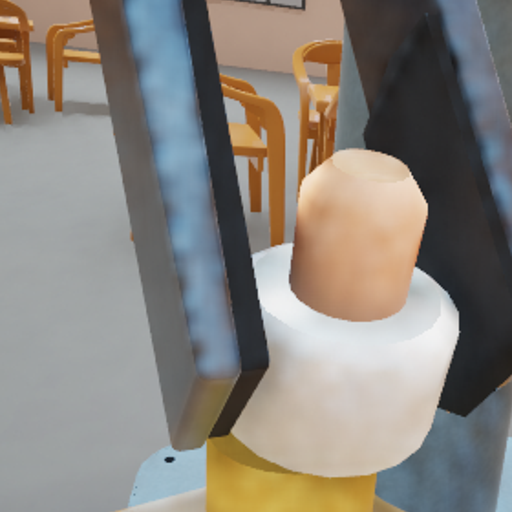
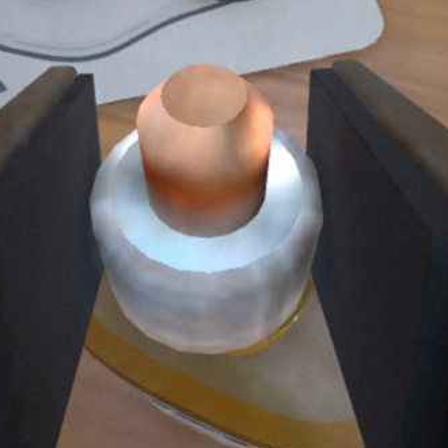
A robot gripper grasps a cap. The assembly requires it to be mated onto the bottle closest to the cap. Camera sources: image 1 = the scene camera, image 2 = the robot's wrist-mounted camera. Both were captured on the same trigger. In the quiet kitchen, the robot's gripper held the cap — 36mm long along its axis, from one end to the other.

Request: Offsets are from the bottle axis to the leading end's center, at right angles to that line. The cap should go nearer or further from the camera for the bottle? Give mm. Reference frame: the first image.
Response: Nearer, 1.6 mm.
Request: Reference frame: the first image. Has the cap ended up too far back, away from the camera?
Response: Yes
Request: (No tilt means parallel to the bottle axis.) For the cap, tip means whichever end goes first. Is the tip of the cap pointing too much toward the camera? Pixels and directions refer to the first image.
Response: No
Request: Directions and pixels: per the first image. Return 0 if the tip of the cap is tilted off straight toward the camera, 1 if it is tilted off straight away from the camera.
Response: 1
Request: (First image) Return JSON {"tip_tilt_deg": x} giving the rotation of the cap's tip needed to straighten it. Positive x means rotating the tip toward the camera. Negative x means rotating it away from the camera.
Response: {"tip_tilt_deg": 12}
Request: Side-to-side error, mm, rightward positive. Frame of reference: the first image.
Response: 4.3 mm
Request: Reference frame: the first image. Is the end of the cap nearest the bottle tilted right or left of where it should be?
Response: left
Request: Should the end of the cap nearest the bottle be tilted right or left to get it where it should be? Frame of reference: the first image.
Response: right
